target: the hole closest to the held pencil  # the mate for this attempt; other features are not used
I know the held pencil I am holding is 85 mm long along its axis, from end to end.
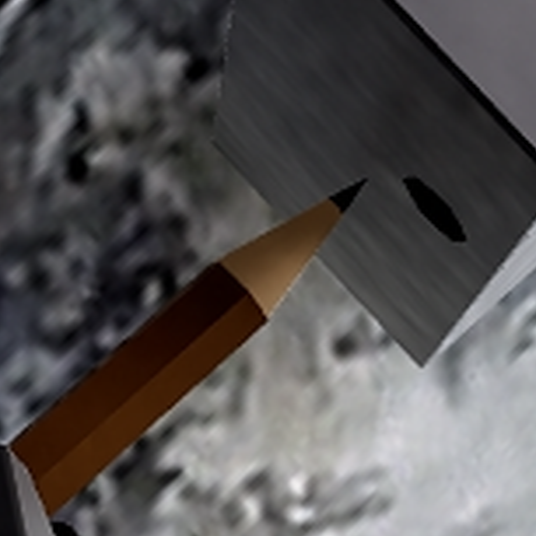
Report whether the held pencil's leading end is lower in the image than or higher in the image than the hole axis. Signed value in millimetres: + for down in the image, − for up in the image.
-6
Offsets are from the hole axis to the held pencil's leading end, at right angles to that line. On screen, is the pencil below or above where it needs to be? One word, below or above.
above
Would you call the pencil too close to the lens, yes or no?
Yes
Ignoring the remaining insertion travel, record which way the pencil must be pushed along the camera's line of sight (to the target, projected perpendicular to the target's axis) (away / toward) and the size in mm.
Away, 3 mm
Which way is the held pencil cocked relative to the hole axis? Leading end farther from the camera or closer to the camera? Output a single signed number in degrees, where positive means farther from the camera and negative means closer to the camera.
-0.3
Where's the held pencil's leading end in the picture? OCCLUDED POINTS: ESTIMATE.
(368, 176)
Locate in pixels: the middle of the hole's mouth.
(434, 209)
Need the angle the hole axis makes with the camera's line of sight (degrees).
74.4°
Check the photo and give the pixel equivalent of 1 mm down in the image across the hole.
11.5
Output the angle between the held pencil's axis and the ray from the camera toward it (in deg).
75.5°
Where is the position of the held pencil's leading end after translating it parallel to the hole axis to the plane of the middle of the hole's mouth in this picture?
(396, 152)
